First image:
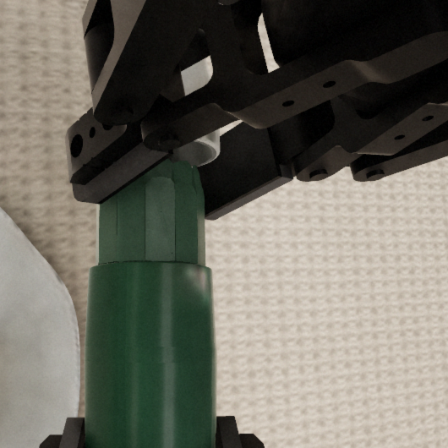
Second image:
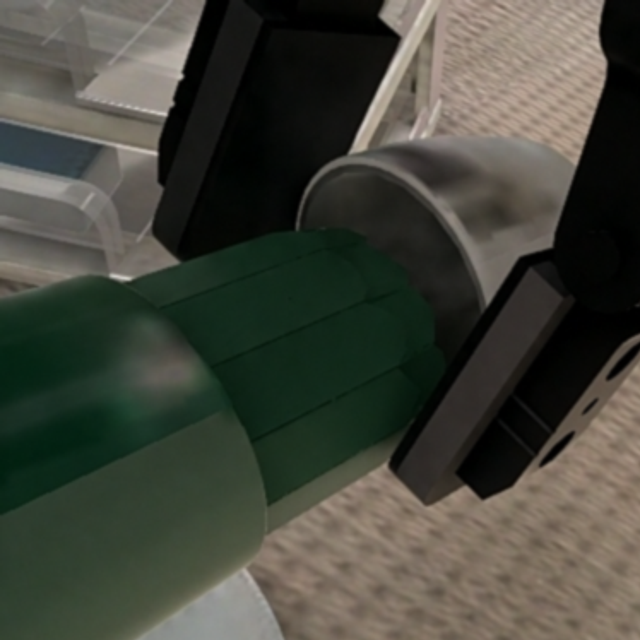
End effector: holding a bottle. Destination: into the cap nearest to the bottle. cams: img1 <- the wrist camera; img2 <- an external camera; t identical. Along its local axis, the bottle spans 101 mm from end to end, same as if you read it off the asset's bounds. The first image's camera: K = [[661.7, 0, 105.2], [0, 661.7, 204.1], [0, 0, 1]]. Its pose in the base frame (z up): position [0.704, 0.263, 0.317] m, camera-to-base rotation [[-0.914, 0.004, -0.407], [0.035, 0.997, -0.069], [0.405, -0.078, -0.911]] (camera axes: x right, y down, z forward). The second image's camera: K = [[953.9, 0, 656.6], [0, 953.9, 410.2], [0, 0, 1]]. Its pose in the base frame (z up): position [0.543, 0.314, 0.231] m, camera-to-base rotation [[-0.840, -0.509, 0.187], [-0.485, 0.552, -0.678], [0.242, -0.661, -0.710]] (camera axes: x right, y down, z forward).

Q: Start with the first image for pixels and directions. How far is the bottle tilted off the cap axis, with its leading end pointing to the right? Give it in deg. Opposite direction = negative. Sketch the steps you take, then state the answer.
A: Leading end at (149, 169)
50 mm back along its center line: (150, 332)
If it were straight, that would be at (150, 332)
The difference has a component of 0.0 px to the left
At about 3.39 px/mm, that's 0.0 / 3.39 = 0.0 mm
Its back end leans asin(0.0 / 50) = 0° that way
Answer: 0
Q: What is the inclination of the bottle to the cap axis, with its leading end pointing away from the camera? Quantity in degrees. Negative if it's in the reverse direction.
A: 0
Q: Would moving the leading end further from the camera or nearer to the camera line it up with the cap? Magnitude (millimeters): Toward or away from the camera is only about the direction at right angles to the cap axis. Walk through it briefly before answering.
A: The first image: leading end at (149, 169), cap at (156, 154)
The second image: leading end at (368, 332), cap at (389, 297)
Let g be the gap along the axis, d the offset away from the first image's camera, and s the offset to the right in the first image
s ≈ -1.9 mm
In the first image it looks 4.5 mm out along the axis: 0.96 g + 0.29 d = 4.5
In the second image it looks 3.0 mm across the axis (down is positive): 0.93 d + 0.36 s = 3.0
Solving: g = 3.5 mm, d = 4.0 mm
Answer: 4.0 mm nearer
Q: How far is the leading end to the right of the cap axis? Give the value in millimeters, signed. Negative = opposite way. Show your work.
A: Leading end at (149, 169), cap at (156, 154)
Gap along the axis ≈ 3.5 mm
Pushed straight in, it lands at (149, 158)
Its miss has a component of 6.2 px to the left
Scale that way ≈ 3.23 px/mm
Offset = 6.2 / 3.23 = 1.9 mm
Answer: -1.9
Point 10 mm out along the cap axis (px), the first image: (156, 186)
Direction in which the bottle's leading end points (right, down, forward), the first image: [0.01, -0.98, 0.22]
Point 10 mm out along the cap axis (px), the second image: (332, 323)
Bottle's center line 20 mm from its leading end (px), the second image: (243, 389)
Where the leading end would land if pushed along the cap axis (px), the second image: (386, 323)
